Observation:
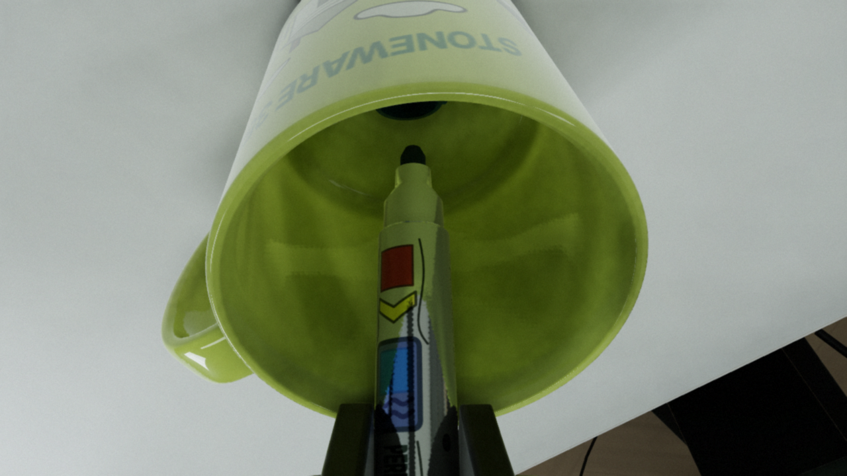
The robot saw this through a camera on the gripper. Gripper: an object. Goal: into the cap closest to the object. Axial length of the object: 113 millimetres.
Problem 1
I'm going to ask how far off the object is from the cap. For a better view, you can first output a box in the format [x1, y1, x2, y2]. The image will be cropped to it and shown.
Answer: [300, 50, 500, 250]
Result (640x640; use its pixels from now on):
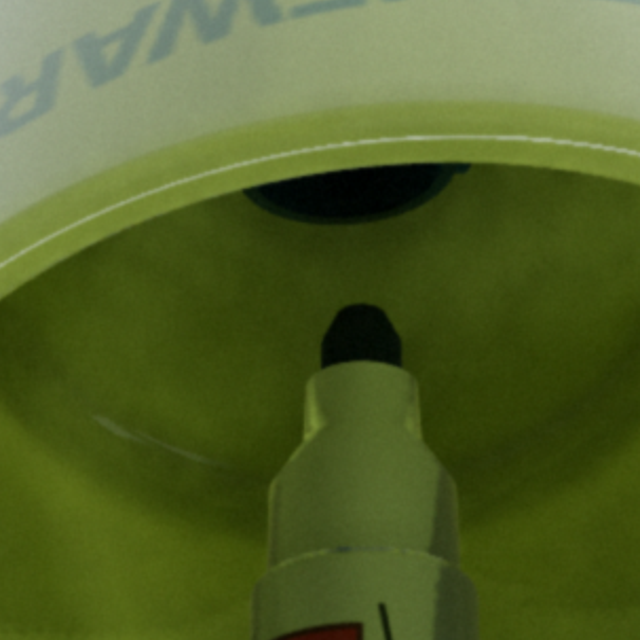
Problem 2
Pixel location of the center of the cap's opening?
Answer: (347, 169)
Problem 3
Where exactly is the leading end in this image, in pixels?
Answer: (360, 307)
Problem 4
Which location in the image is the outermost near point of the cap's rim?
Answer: (342, 117)
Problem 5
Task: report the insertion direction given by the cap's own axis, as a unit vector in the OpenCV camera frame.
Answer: [-0.08, -0.94, 0.33]
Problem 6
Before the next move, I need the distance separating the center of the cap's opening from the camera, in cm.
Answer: 17.2 cm
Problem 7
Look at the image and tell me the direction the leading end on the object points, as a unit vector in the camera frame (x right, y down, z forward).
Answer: [-0.02, -0.92, 0.39]
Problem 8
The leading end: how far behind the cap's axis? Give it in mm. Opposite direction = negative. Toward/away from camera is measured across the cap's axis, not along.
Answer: 3
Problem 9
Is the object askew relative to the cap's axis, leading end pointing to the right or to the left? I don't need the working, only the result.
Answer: right
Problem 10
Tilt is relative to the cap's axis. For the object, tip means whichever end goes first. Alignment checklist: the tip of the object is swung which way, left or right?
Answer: right
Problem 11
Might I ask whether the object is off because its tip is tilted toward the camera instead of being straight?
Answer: No
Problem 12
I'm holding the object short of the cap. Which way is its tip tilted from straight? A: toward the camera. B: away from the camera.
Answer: B
